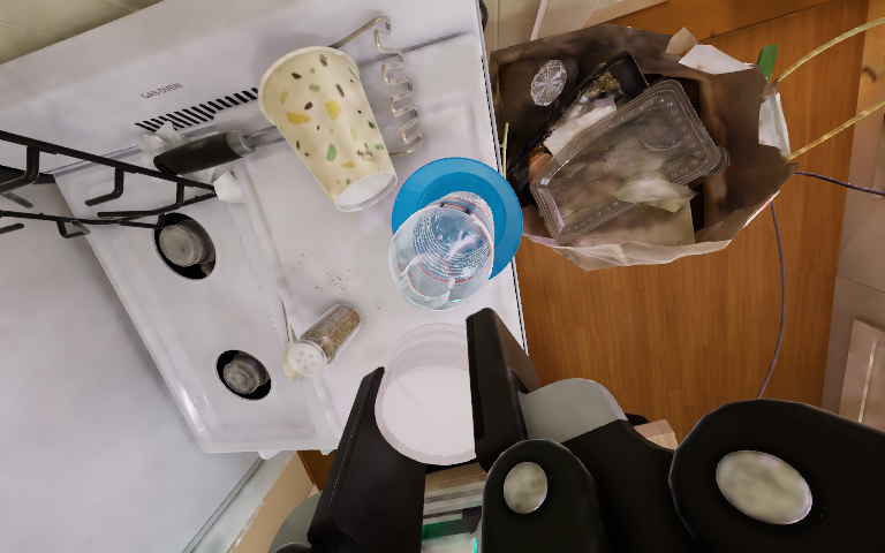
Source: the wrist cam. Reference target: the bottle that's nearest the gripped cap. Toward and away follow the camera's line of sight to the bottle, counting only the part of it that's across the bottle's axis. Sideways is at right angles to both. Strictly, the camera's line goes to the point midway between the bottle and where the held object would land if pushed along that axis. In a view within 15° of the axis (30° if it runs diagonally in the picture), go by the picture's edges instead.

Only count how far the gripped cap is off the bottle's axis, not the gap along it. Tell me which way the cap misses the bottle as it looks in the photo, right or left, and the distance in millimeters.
Right, 16.3 millimeters
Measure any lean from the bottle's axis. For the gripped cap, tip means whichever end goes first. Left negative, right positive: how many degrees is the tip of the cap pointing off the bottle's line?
-6°
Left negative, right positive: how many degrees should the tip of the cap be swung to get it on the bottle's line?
6°
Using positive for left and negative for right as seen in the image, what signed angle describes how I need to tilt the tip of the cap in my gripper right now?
-6°
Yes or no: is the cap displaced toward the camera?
Yes
